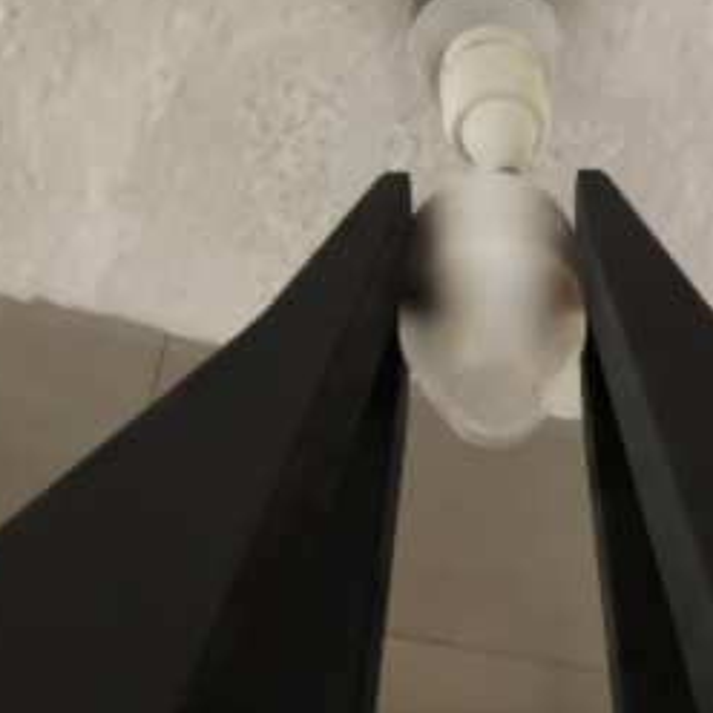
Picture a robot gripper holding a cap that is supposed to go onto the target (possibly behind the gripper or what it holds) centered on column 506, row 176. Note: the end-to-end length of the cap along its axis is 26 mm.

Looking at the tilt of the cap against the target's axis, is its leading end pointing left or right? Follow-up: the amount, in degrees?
Right, 1 deg

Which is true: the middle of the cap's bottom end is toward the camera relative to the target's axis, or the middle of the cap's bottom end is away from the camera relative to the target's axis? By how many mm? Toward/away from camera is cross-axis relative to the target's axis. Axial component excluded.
Away, 7 mm

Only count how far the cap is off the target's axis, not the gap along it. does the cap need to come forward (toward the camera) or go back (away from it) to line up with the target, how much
forward, 7 mm

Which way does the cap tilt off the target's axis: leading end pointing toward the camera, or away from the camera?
Away

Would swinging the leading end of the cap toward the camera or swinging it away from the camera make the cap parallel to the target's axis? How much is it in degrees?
Toward, 9 deg

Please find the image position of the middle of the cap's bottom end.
x=490, y=250

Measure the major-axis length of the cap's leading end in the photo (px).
172 px

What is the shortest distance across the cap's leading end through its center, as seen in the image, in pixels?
157 px

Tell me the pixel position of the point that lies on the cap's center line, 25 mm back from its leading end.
x=495, y=400

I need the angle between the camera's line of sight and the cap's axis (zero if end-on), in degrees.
30 deg

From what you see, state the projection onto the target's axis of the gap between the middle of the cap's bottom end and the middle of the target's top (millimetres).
4 mm
